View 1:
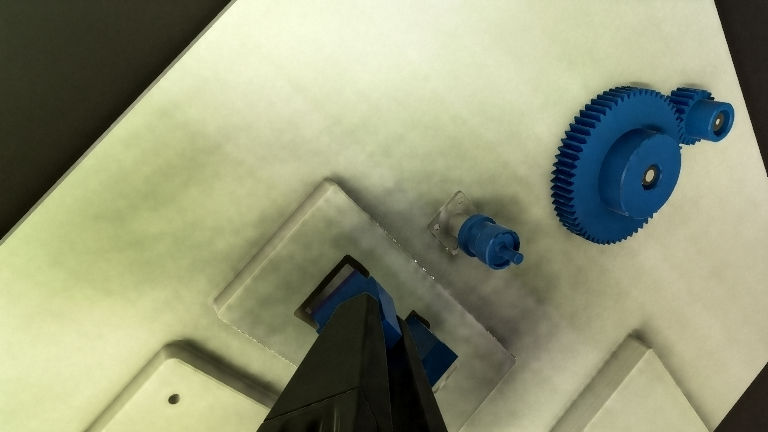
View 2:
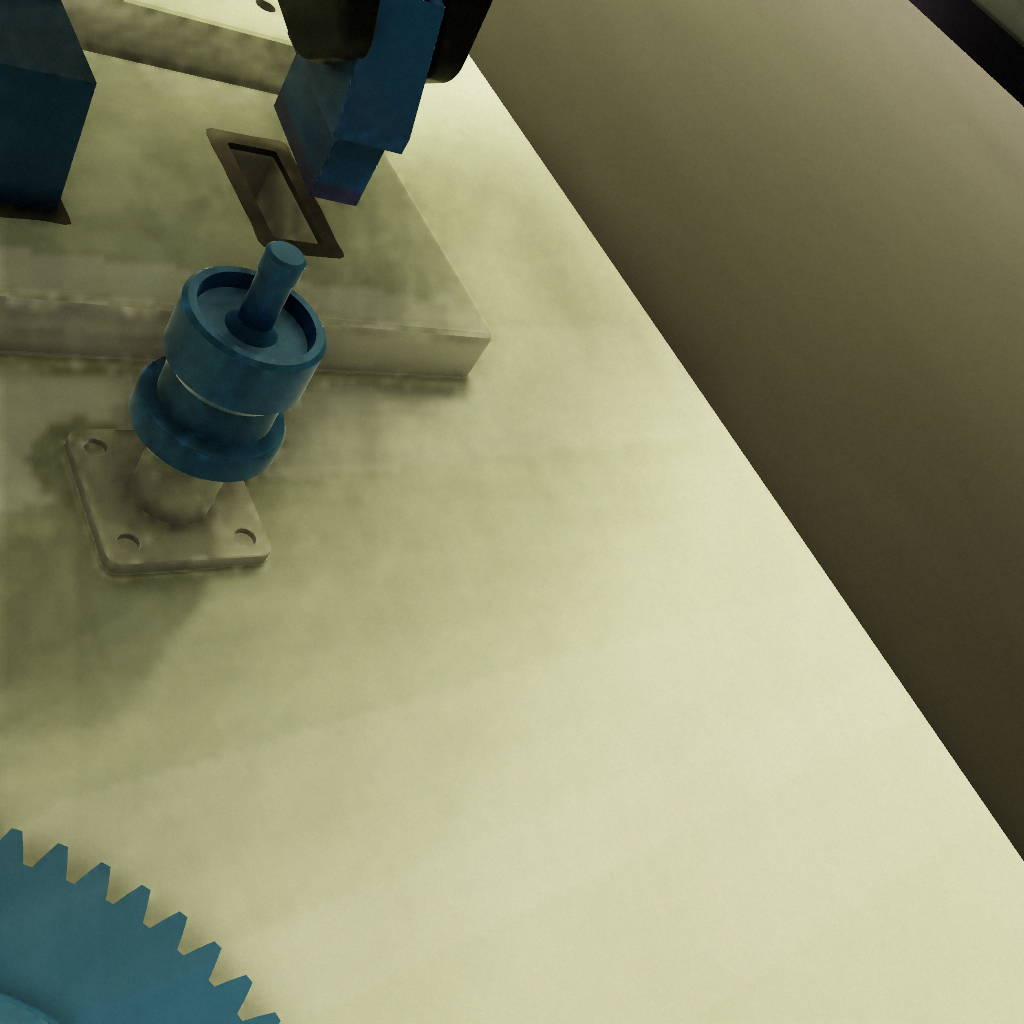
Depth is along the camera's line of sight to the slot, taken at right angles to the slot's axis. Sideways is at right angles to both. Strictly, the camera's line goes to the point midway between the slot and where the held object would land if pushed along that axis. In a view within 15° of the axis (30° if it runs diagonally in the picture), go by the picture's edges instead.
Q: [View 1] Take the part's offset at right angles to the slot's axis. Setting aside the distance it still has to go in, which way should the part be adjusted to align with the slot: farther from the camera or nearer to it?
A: Farther

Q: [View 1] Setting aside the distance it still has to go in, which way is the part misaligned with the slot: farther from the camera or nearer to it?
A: Nearer

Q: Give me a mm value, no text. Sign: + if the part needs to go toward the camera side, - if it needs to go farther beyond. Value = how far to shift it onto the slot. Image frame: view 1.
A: -3

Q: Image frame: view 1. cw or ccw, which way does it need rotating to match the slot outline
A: ccw

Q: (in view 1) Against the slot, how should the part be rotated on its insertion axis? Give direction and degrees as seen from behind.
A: Anticlockwise 5°
